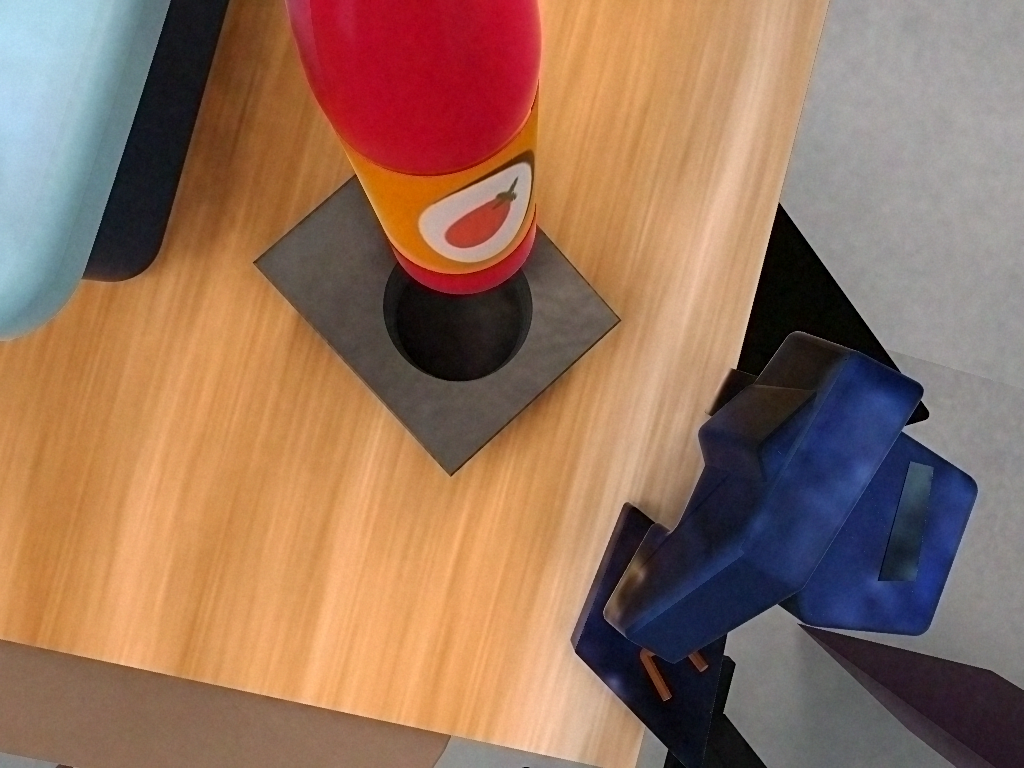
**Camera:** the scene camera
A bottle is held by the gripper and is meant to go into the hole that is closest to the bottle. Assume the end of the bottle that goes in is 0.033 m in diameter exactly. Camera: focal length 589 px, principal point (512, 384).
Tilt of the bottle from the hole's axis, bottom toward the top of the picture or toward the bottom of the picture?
Down

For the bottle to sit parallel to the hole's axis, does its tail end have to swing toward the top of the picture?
No

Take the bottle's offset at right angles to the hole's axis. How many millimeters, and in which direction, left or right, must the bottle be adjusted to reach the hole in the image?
1 mm, left

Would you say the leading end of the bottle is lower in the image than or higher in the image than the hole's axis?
Higher

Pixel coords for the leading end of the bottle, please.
(463, 228)

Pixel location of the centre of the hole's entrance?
(458, 306)

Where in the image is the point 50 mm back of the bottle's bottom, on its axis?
(427, 63)

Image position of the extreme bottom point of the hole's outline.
(458, 381)

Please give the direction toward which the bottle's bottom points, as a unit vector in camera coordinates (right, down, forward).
[0.02, 0.22, 0.98]

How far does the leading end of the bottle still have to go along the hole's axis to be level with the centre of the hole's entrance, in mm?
Hard to tell when looking along the axis: about 3 to 19 mm. A look from the side would help.

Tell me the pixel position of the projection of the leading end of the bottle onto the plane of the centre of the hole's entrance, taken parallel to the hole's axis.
(463, 240)
